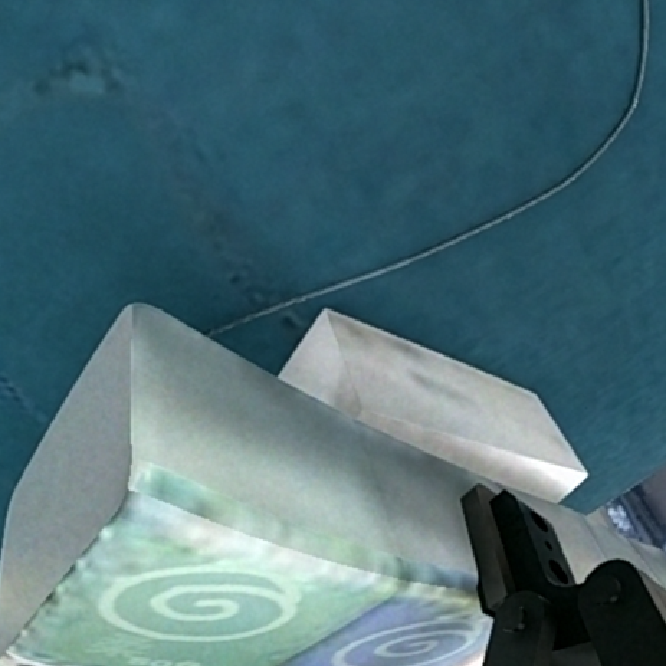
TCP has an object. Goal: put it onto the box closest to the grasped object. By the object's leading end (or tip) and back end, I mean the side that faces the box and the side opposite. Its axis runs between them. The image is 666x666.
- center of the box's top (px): [450, 499]
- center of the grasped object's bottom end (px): [459, 547]
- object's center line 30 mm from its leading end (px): [490, 622]
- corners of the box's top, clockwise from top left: [362, 408], [590, 474], [502, 552], [270, 524]
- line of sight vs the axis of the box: 60°
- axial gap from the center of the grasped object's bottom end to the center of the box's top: 27 mm
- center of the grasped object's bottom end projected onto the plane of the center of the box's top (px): [433, 488]
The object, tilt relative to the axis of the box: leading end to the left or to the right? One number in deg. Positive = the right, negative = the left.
0
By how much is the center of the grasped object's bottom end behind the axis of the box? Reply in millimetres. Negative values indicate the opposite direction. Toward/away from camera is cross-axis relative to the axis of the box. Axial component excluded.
-13
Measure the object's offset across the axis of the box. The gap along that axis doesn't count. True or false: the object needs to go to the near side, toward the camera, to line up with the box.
False
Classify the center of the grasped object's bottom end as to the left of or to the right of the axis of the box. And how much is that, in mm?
left, 4 mm
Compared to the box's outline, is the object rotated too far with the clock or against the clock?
with
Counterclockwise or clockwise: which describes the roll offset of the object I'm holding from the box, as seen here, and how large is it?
Clockwise, 9°.
